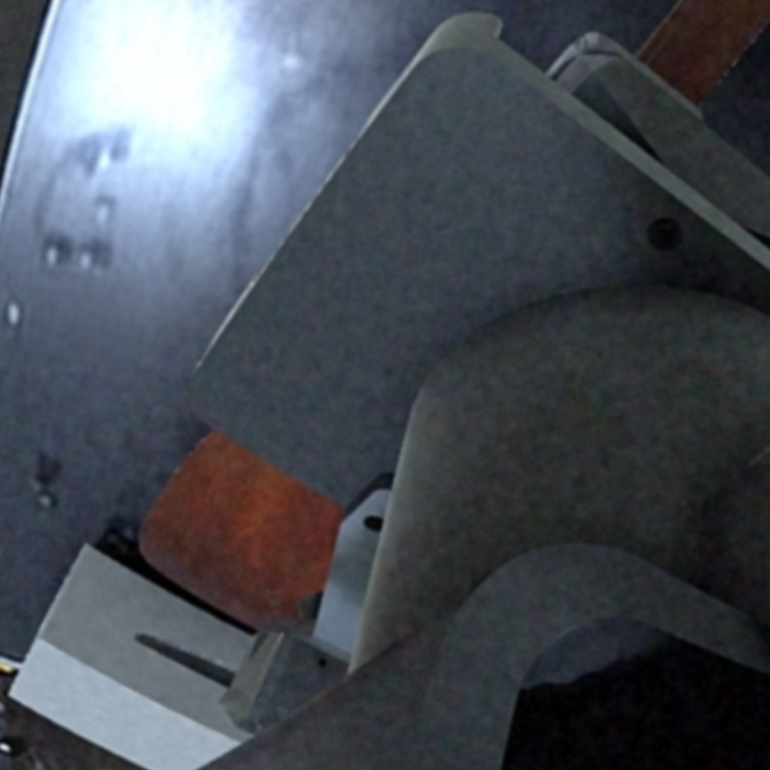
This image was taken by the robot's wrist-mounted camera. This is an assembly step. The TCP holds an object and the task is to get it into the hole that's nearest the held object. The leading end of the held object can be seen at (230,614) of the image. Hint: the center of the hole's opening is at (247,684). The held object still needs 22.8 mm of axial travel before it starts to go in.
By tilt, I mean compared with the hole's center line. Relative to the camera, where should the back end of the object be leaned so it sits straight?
Toward the camera
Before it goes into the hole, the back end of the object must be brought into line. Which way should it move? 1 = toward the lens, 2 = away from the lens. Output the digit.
1
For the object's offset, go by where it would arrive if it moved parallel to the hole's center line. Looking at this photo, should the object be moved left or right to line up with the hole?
It should be moved right.
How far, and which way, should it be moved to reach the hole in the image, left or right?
18.2 mm right
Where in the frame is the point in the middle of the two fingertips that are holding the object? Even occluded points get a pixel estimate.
(613,143)
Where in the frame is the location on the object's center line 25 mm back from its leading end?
(267,570)
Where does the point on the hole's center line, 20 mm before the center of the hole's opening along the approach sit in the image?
(273,658)
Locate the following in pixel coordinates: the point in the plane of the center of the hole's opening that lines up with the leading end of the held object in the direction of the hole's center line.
(202,646)
